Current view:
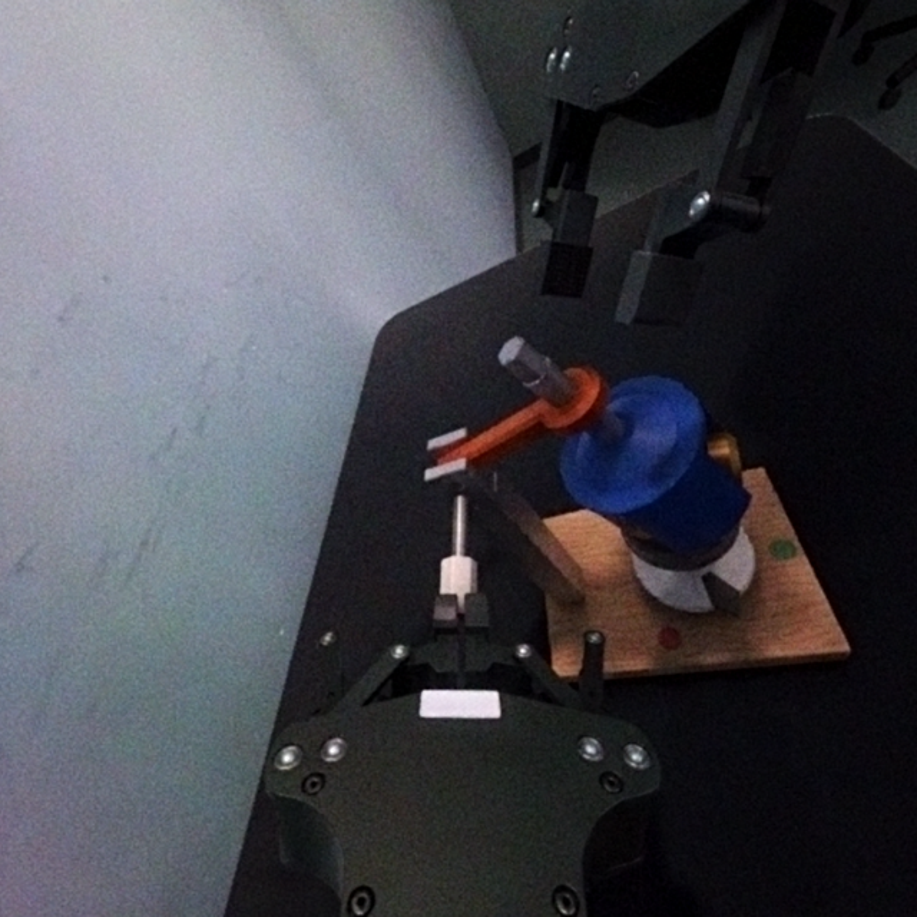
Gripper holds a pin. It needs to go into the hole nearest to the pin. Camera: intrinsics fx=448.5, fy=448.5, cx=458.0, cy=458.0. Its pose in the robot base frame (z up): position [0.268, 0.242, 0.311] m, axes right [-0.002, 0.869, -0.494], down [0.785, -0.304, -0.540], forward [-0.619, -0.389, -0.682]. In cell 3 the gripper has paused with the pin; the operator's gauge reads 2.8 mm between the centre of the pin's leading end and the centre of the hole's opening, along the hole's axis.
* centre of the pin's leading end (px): x=461, y=497
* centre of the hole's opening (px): x=456, y=486
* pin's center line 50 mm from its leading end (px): x=457, y=617
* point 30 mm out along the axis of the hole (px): x=453, y=550
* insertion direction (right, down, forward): [0.03, -0.80, 0.60]
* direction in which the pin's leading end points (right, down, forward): [0.03, -0.87, 0.49]
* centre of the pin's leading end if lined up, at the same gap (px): x=455, y=491
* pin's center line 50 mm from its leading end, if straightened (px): x=457, y=613
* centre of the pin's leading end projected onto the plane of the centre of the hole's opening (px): x=461, y=491

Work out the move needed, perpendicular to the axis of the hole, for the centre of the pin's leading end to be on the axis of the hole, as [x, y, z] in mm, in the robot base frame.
[0.0, 0.0, 4.7]

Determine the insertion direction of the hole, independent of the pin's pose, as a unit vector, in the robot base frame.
[-1.00, 0.04, 0.00]

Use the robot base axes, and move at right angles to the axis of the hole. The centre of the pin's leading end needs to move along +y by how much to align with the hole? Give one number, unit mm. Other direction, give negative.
0.0

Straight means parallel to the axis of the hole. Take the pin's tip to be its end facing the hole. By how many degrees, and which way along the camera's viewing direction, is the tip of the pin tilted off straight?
8° toward the camera

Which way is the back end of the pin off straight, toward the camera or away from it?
Away from the camera, by 8°.

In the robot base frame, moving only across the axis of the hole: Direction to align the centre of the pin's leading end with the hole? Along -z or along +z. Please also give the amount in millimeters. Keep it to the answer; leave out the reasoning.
+z, 4.7 mm

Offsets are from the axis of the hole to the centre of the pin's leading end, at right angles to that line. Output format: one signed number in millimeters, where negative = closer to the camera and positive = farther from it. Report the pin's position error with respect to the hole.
4.1

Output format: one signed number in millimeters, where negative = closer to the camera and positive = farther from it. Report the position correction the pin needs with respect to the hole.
-4.1
